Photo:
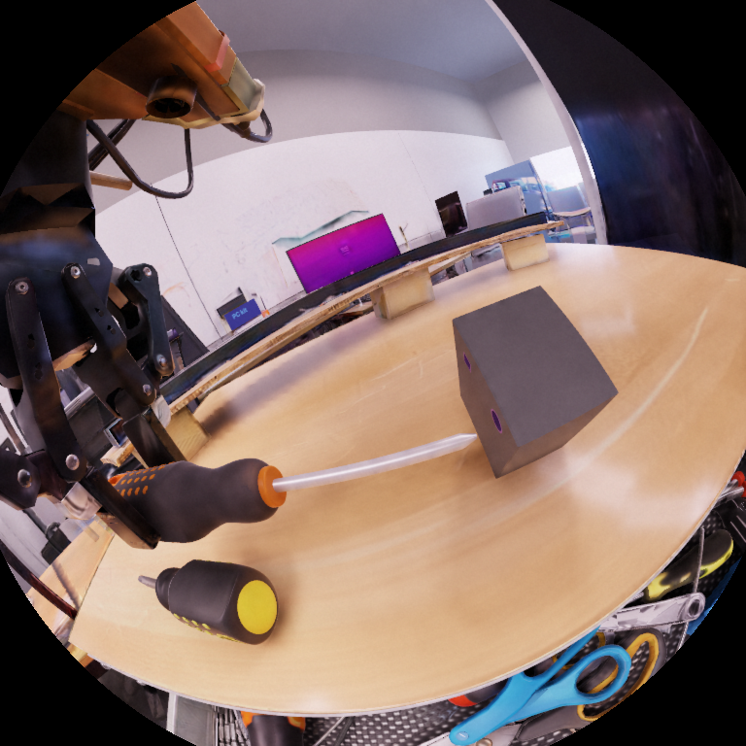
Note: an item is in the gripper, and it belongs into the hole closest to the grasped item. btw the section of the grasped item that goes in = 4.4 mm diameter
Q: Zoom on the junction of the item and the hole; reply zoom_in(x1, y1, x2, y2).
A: zoom_in(390, 360, 560, 530)
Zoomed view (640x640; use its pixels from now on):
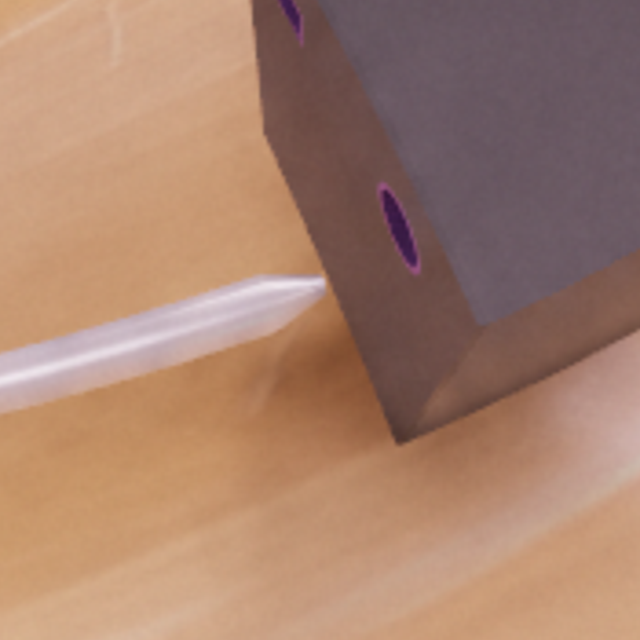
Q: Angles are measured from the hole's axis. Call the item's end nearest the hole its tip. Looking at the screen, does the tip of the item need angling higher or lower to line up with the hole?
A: Higher
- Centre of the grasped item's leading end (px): (323, 284)
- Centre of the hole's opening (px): (398, 228)
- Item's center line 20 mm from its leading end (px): (62, 365)
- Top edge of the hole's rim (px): (383, 189)
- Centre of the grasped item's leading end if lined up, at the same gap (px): (316, 263)
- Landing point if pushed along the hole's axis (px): (405, 249)
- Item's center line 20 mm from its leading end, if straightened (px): (68, 383)
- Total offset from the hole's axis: 1.7 mm
